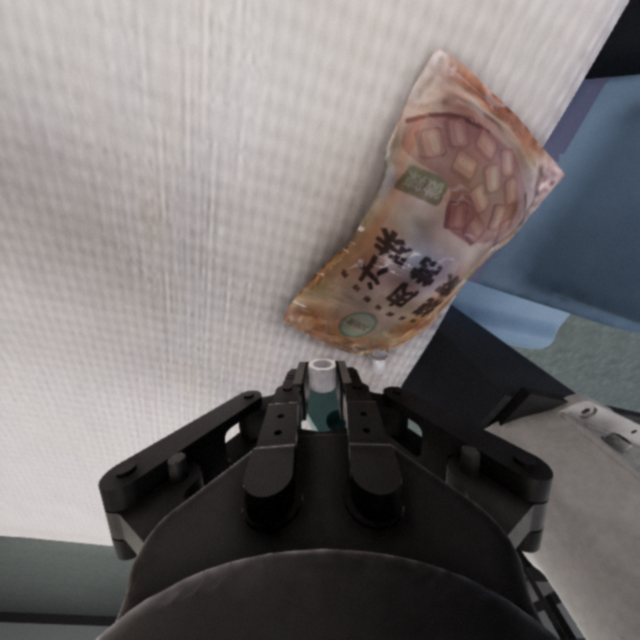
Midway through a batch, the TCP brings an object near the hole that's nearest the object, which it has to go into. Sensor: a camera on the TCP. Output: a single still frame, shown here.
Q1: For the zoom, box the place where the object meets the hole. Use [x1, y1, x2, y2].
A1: [280, 350, 410, 480]
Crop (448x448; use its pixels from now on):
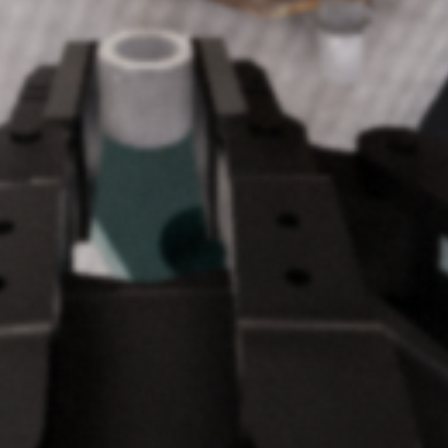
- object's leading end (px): (146, 124)
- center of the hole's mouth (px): (201, 241)
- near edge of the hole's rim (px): (208, 280)
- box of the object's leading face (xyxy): [100, 102, 192, 149]
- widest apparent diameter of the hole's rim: 86 px
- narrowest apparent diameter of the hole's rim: 74 px
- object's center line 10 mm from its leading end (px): (146, 78)
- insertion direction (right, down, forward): [0.13, 0.88, 0.45]
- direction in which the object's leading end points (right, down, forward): [0.00, 0.98, 0.21]
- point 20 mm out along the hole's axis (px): (193, 180)
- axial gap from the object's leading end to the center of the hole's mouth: 41.5 mm
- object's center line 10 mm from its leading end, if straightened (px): (140, 86)
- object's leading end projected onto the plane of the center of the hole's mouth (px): (168, 261)
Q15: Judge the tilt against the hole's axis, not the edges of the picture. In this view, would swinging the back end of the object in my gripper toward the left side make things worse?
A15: No
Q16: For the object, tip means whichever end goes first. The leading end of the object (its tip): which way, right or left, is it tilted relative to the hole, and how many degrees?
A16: Left, 8°
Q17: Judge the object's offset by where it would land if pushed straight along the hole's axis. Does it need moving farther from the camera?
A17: Yes.
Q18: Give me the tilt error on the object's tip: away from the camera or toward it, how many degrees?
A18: Toward the camera, 14°
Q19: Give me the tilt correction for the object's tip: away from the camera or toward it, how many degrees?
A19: Away from the camera, 14°
